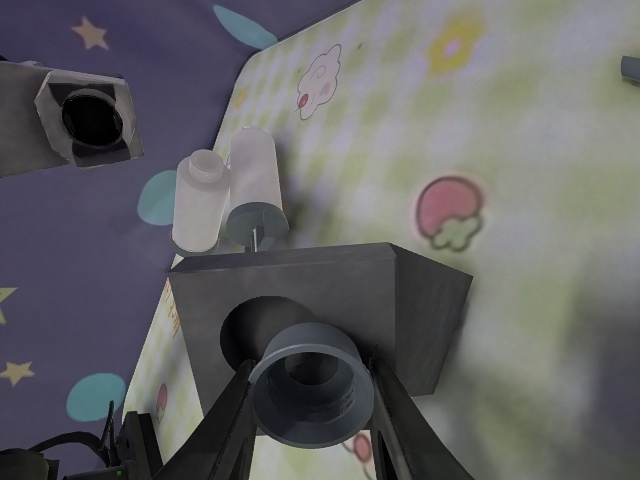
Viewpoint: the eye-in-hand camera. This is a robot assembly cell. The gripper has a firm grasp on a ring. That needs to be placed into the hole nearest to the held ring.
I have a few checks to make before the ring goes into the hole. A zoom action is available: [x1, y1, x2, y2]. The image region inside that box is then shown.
[130, 150, 460, 480]
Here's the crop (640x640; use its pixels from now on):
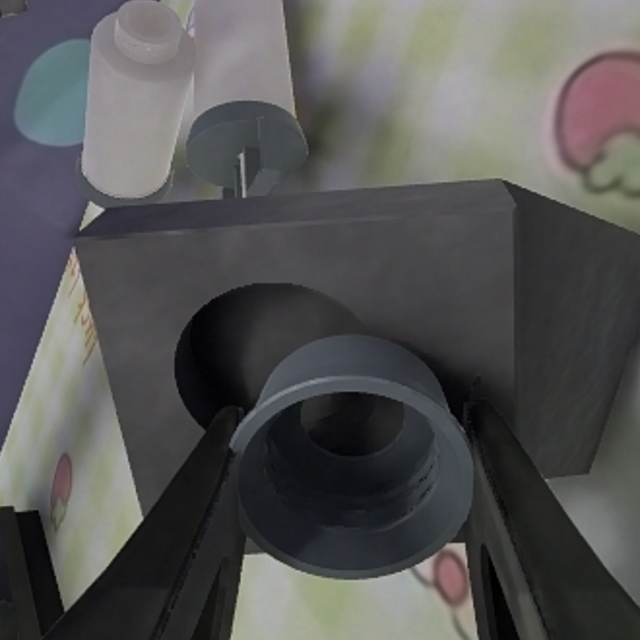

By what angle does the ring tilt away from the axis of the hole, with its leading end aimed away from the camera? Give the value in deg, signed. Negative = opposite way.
0

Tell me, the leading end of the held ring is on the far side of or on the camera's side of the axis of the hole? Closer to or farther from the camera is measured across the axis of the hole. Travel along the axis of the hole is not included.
far side

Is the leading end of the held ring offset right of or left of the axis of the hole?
right

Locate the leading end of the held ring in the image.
[352, 413]

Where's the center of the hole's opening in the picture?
[278, 375]

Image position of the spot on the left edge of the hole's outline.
[174, 362]

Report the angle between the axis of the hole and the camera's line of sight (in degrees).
37°

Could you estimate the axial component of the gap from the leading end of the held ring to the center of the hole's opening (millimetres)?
1.3 mm

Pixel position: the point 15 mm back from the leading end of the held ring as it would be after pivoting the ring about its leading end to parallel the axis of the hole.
[349, 485]
